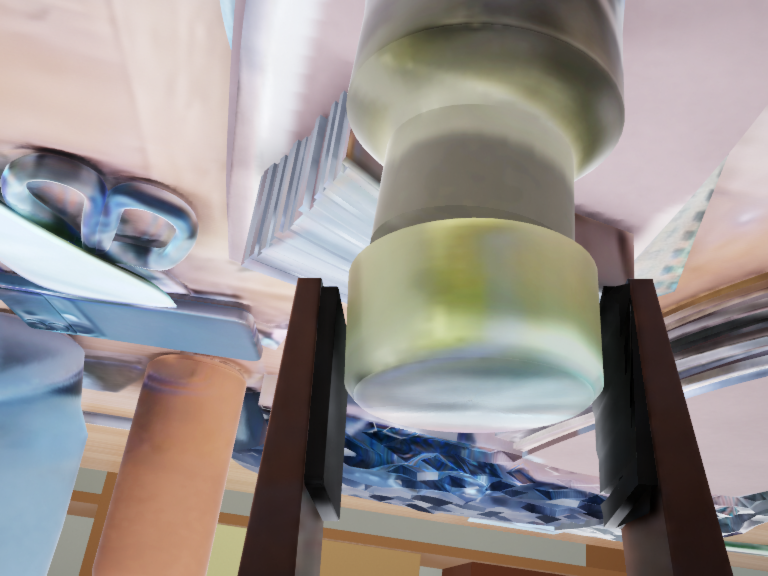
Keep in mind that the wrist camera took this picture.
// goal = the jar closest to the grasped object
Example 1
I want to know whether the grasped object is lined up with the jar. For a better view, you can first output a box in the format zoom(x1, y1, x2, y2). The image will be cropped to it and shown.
zoom(270, 110, 610, 450)
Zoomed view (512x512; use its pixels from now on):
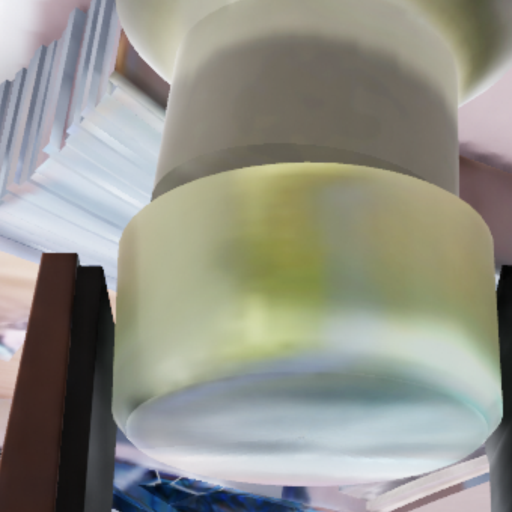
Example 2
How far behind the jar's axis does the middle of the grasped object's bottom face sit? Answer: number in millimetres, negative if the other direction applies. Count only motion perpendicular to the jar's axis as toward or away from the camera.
+2.6
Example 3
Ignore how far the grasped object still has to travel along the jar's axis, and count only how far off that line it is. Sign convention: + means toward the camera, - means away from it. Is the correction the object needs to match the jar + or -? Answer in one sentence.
The correction is +.
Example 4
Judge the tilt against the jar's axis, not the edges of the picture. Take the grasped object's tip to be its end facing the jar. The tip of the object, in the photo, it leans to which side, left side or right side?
left
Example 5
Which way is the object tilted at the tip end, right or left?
Left
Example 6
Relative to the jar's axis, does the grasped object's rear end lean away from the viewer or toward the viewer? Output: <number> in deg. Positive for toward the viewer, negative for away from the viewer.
+1
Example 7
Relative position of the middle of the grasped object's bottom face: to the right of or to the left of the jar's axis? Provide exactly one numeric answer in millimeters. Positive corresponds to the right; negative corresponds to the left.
+0.6
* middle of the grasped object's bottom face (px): (302, 262)
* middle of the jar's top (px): (301, 224)
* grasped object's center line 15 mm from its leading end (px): (305, 374)
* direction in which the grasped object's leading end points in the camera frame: [0.03, -0.90, 0.44]
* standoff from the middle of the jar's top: 4.1 mm
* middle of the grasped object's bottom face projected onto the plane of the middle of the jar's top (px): (305, 233)
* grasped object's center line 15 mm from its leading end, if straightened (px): (293, 374)
